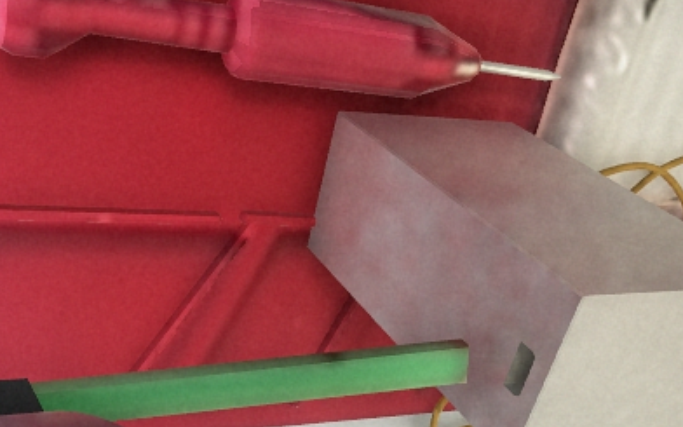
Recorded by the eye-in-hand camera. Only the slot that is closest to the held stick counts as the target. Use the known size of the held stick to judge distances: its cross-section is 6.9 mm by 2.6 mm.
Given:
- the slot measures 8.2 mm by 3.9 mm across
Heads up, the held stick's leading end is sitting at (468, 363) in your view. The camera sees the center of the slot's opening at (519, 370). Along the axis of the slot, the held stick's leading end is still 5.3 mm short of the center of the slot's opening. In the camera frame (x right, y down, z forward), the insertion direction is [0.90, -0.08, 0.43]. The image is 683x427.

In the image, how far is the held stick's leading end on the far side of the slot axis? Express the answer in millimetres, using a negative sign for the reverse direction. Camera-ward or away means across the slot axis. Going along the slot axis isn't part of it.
5
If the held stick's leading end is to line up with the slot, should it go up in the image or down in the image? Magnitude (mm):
Down, 2 mm
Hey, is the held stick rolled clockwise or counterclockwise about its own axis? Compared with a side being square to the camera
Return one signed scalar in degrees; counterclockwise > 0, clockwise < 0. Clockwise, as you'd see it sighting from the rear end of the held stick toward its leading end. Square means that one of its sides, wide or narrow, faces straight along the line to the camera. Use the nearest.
-33
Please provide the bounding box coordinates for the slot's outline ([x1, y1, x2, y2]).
[503, 341, 536, 399]
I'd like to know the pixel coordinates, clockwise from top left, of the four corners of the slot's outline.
(520, 341), (536, 355), (518, 399), (503, 384)
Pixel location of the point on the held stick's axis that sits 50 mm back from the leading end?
(162, 394)
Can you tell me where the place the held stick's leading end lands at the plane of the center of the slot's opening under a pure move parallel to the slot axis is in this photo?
(494, 360)
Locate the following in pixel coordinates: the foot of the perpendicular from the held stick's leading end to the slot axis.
(492, 373)
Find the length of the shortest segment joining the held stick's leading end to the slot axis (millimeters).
6 mm
